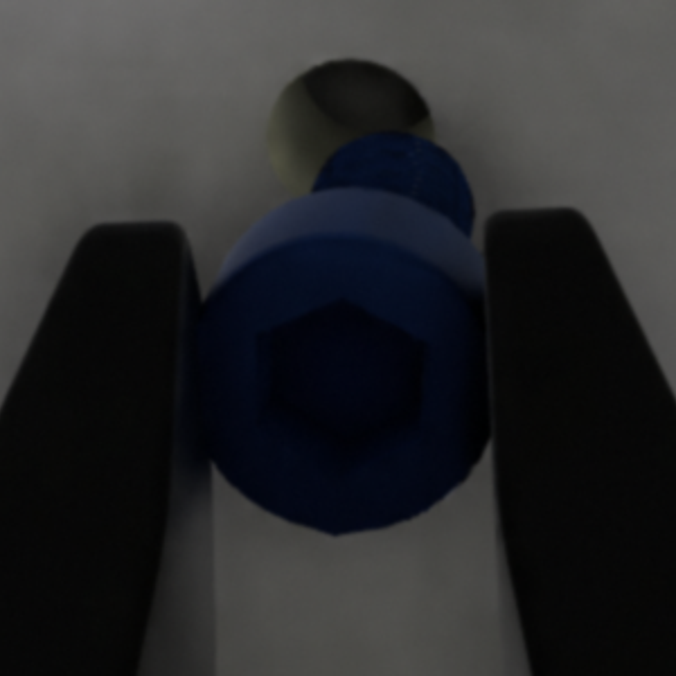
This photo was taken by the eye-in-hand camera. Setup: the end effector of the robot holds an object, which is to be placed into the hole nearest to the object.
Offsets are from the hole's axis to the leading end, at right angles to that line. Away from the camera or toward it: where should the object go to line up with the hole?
Away from it
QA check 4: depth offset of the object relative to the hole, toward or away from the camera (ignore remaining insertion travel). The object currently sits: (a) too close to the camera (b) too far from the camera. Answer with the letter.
a
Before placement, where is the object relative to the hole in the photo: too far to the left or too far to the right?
It's too far to the right.
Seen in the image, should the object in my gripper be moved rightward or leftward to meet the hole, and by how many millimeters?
Leftward, 3 mm
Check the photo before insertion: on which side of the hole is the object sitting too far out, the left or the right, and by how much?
The right, 3 mm
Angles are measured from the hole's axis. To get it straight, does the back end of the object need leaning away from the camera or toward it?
Away from the camera
